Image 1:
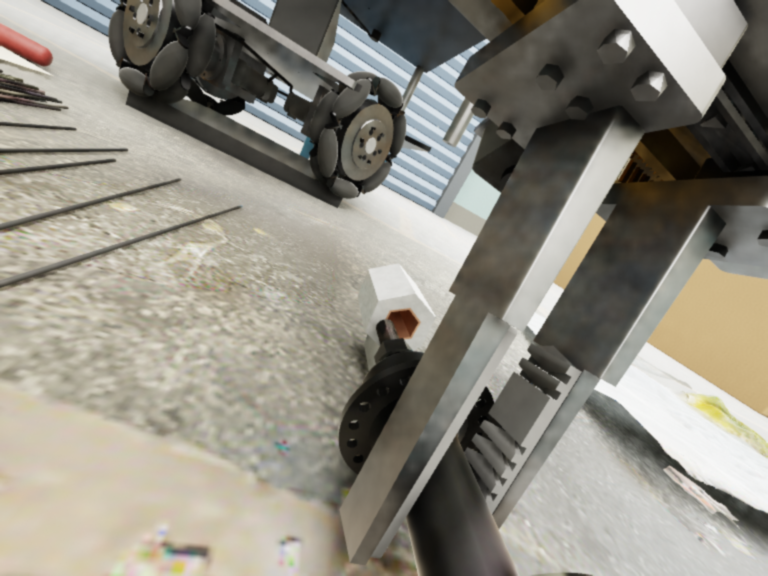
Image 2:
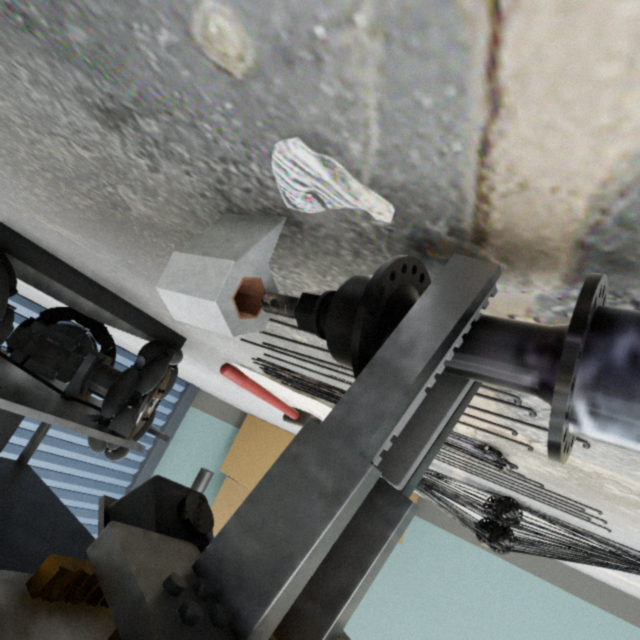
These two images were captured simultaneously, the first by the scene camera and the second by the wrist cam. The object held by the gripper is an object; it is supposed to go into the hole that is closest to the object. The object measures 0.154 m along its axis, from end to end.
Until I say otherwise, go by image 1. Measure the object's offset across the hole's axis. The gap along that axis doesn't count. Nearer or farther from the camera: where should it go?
farther
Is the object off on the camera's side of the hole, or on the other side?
the camera's side
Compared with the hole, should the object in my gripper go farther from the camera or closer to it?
It should go farther from the camera.
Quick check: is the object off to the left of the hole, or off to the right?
It's off to the left.
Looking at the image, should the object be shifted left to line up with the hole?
No
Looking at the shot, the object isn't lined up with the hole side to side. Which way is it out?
Left
